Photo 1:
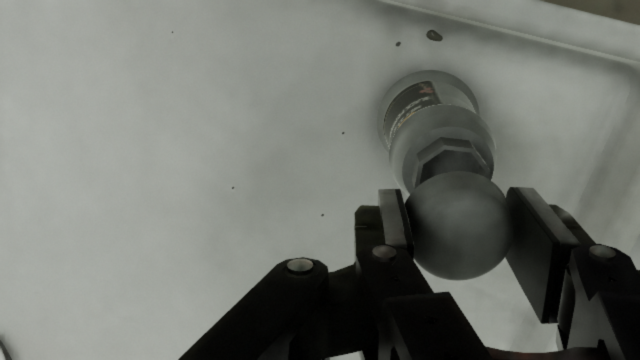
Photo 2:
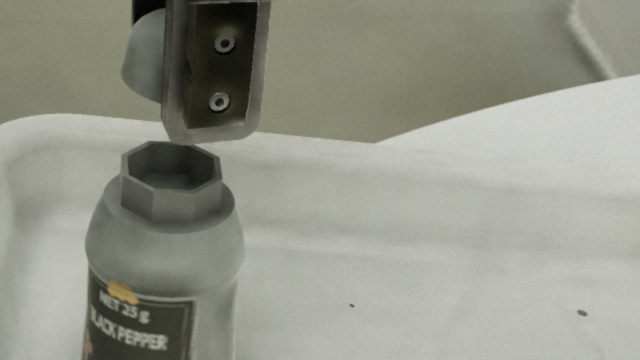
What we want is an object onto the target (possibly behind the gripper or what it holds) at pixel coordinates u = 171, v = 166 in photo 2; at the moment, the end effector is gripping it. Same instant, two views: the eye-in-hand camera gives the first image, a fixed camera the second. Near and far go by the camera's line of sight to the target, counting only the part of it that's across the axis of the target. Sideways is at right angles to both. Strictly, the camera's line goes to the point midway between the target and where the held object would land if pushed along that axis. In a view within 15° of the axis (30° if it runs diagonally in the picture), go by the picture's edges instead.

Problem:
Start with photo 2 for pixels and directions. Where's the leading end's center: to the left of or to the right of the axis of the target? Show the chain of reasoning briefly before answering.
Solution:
Leading end at [188, 76], target at [171, 166]
Gap along the axis ≈ 25.7 mm
Pushed straight on, it lands at [181, 173]
Its miss has a component of 10.2 px right
Scale that way ≈ 4.27 px/mm
Offset = 10.2 / 4.27 = 2.4 mm
Answer: Right

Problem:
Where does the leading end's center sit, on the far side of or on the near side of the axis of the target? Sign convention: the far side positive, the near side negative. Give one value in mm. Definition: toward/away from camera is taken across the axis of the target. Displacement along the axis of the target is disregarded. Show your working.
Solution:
Photo 2: leading end at [188, 76], target at [171, 166]
Photo 1: leading end at [454, 220], target at [451, 179]
Let g be the gap along the axis, d the offset away from photo 2's camera, and s the offset to the right in photo 2
s ≈ 2.4 mm
In photo 2 it looks 20.7 mm out along the axis: 0.86 g + 0.51 d = 20.7
In photo 1 it looks -3.6 mm across the axis (right is positive): 0.81 d - 0.59 s = -3.6
Solving: g = 25.7 mm, d = -2.7 mm
Answer: -2.7

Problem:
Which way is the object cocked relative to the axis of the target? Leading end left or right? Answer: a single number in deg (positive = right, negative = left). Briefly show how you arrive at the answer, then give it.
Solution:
Leading end at [188, 76]
10 mm back along its center line: [193, 37]
If it were straight, that would be at [191, 38]
The difference has a component of 1.3 px right
At about 4.42 px/mm, that's 1.3 / 4.42 = 0.3 mm
Its tail end leans asin(0.3 / 10) = 2° that way, so its leading end points left
Answer: -2

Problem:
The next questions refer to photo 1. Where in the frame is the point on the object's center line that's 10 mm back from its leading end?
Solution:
[461, 238]

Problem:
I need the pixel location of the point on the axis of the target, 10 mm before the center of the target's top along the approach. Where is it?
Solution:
[456, 192]

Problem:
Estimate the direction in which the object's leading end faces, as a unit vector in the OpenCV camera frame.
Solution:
[0.03, -0.42, 0.91]

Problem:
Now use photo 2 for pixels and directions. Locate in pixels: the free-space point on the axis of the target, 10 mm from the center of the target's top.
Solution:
[174, 129]

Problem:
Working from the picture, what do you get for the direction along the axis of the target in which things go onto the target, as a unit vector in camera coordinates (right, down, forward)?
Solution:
[-0.10, 0.85, 0.51]

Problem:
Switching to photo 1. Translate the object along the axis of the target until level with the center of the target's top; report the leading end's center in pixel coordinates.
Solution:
[441, 184]

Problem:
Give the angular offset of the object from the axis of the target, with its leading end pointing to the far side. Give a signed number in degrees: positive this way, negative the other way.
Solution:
-2

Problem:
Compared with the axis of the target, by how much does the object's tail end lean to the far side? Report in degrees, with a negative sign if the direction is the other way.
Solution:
2
